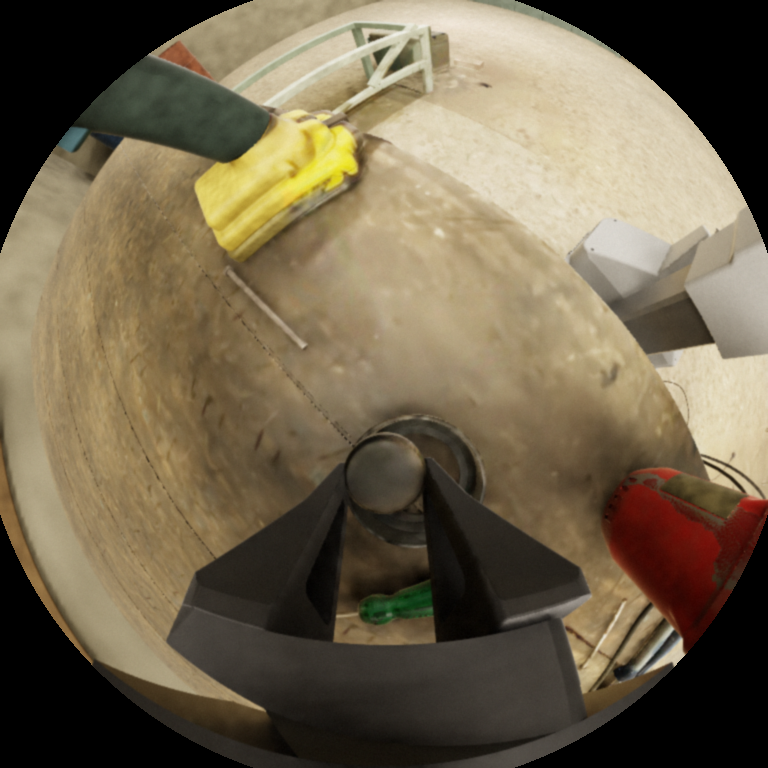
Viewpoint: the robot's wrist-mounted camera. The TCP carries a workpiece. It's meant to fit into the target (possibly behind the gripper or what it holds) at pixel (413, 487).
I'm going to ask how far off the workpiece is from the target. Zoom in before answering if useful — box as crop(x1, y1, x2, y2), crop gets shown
crop(250, 310, 550, 610)
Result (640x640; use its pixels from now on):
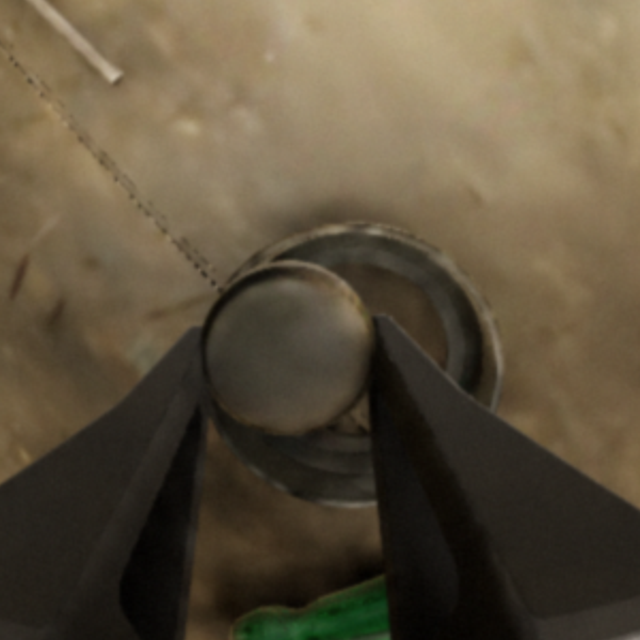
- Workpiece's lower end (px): (288,341)
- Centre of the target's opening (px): (348,378)
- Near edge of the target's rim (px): (401,241)
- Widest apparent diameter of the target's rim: 288 px
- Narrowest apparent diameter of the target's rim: 266 px
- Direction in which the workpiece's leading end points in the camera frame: [0.01, 0.04, 1.00]
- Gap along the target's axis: 0.0049 m
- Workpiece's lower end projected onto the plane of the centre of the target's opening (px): (292,334)
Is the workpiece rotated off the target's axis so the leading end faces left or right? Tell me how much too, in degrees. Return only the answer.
Left, 9°
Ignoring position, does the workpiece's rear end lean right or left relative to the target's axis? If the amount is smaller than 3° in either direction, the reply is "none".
Right
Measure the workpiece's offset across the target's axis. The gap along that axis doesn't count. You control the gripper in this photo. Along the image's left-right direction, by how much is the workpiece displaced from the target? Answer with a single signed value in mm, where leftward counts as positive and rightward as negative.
+13.7 mm
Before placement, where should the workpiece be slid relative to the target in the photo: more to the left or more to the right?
It should be slid more to the right.
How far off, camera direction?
4.6 mm too close to the camera.
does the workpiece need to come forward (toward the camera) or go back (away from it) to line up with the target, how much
back, 4.6 mm
